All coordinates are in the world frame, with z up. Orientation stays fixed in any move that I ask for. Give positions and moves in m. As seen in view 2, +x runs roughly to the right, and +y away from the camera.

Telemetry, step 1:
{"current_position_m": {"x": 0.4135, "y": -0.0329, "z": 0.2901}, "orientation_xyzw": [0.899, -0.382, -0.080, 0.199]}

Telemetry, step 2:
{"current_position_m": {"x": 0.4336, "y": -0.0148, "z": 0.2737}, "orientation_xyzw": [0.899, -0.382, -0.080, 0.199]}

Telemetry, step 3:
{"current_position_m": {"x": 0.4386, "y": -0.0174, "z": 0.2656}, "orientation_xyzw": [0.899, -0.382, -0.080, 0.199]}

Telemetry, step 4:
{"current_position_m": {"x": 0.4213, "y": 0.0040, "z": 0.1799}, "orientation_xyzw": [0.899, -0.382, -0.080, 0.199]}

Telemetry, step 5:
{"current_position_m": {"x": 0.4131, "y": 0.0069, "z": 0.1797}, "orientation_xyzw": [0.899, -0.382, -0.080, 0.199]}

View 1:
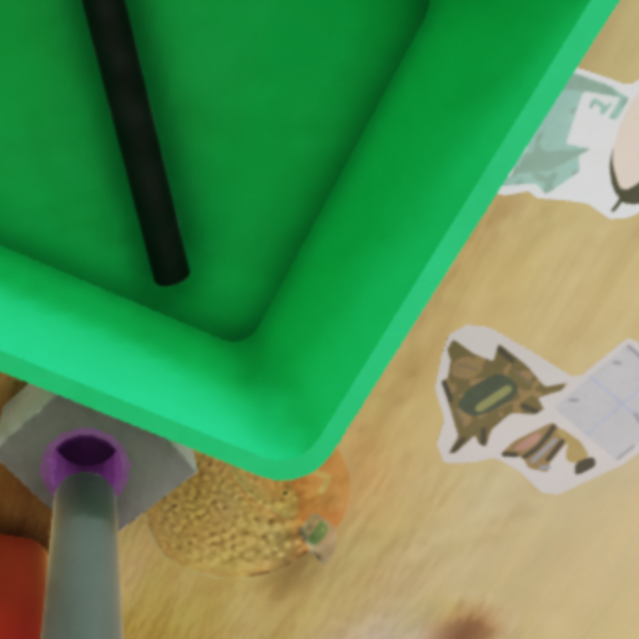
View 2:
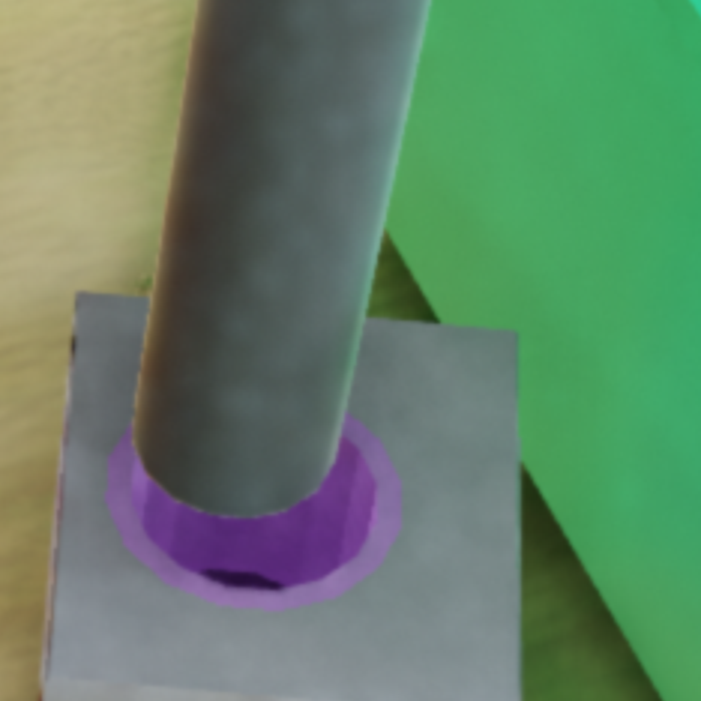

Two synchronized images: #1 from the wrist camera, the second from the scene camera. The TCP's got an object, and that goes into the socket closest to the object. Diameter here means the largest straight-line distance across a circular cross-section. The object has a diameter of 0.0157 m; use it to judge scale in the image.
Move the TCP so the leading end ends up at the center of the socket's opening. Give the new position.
{"x": 0.4156, "y": 0.0098, "z": 0.1715}
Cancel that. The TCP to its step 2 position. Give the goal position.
{"x": 0.4336, "y": -0.0148, "z": 0.2737}
